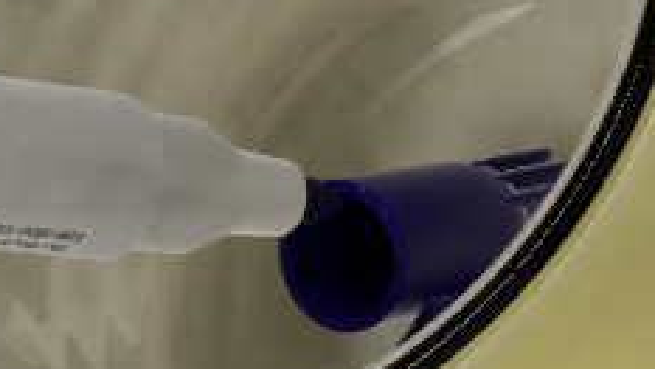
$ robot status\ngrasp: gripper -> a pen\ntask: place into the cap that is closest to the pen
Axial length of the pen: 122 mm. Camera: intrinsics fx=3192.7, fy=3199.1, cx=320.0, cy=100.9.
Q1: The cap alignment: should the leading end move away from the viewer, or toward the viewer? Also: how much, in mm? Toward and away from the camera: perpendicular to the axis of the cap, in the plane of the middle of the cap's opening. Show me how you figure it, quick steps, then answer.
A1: Leading end at x=338, y=204, cap at x=339, y=256
Gap along the axis ≈ 13.3 mm
Pushed straight in, it lands at x=414, y=188
Its miss has a component of 87.0 px toward the viewer
Scale that way ≈ 8.18 px/mm
Offset = 87.0 / 8.18 = 10.6 mm
Final answer: Away, 10.6 mm

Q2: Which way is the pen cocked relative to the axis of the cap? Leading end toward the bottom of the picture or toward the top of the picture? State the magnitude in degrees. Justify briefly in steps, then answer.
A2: Leading end at x=338, y=204
30 mm back along its center line: x=96, y=175
If it were straight, that would be at x=144, y=244
The difference has a component of 78.7 px toward the top of the picture
At about 11.27 px/mm, that's 78.7 / 11.27 = 7.0 mm
Its back end leans asin(7.0 / 30) = 13° that way, so its leading end points toward the bottom of the picture
Final answer: Down, 13 deg

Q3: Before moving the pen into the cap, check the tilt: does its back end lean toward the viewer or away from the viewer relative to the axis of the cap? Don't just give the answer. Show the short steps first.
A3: Leading end at x=338, y=204
30 mm back along its center line: x=96, y=175
If it were straight, that would be at x=144, y=244
The difference has a component of 41.4 px away from the viewer
At about 8.73 px/mm, that's 41.4 / 8.73 = 4.7 mm
Its back end leans asin(4.7 / 30) = 9° that way, so its leading end points toward the viewer
Final answer: Away

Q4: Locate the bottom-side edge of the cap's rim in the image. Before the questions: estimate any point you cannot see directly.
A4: x=353, y=320

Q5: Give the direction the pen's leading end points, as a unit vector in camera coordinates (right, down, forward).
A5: [0.72, 0.11, 0.68]

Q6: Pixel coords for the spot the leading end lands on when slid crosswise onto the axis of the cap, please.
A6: x=262, y=274
